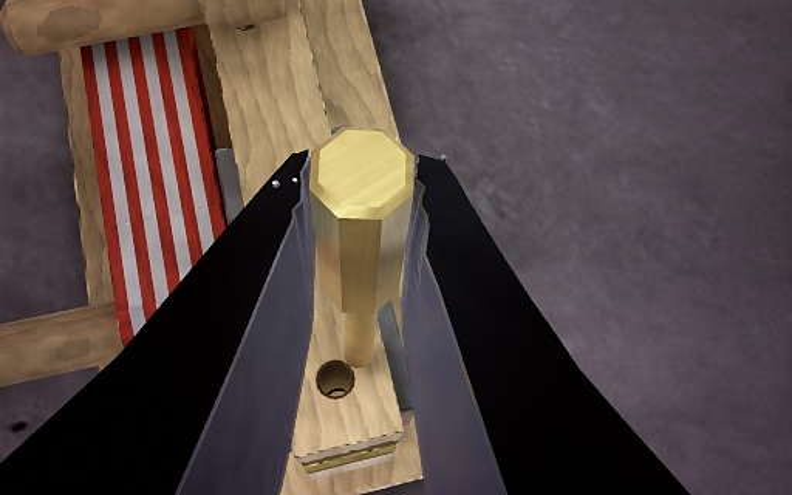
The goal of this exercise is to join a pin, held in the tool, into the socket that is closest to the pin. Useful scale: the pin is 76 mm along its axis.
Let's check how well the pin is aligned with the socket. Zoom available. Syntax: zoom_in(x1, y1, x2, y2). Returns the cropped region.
zoom_in(290, 280, 450, 440)
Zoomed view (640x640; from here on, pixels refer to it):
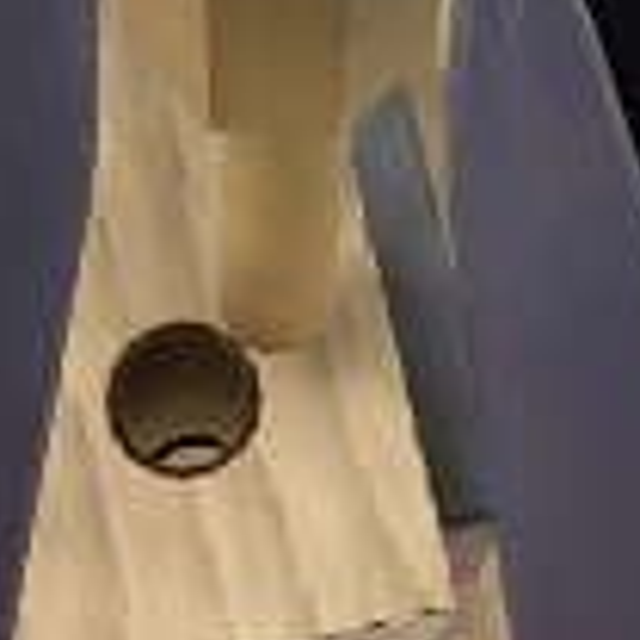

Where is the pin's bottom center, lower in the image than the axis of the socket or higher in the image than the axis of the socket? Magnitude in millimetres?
higher, 4.6 mm

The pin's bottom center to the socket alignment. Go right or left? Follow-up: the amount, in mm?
left, 4.4 mm

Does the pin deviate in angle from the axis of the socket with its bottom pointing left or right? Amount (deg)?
left, 0.2°

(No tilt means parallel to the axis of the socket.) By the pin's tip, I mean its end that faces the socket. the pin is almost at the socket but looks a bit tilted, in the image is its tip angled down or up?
its tip is angled down.

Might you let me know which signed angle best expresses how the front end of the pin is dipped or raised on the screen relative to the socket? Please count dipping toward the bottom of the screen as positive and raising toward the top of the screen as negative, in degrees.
+3.4°

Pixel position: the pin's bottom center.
[274, 303]

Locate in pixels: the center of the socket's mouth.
[183, 398]

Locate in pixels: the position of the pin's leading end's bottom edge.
[273, 362]

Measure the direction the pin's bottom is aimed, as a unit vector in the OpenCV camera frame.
[-0.05, 0.40, 0.92]

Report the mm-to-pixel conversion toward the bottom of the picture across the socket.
20.2

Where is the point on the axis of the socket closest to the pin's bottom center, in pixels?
[183, 395]

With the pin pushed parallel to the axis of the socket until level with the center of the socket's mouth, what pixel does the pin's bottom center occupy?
[274, 306]
